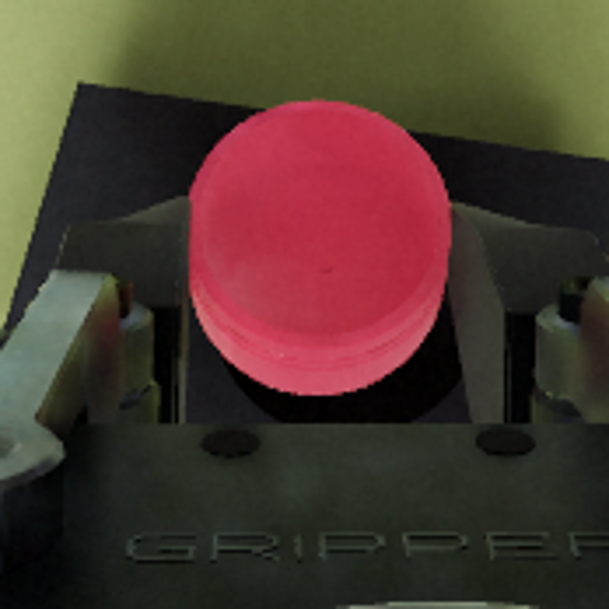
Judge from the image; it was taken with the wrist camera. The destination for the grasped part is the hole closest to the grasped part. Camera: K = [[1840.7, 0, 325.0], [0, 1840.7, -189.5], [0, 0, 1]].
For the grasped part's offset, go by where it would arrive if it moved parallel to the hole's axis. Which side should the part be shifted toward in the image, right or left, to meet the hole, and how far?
Right, 3.6 mm
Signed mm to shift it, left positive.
-3.6 mm
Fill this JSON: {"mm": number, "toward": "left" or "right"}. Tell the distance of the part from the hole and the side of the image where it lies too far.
{"mm": 3.6, "toward": "left"}
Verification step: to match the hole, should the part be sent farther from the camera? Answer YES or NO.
NO
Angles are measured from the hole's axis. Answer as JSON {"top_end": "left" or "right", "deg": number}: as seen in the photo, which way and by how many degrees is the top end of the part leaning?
{"top_end": "right", "deg": 4}
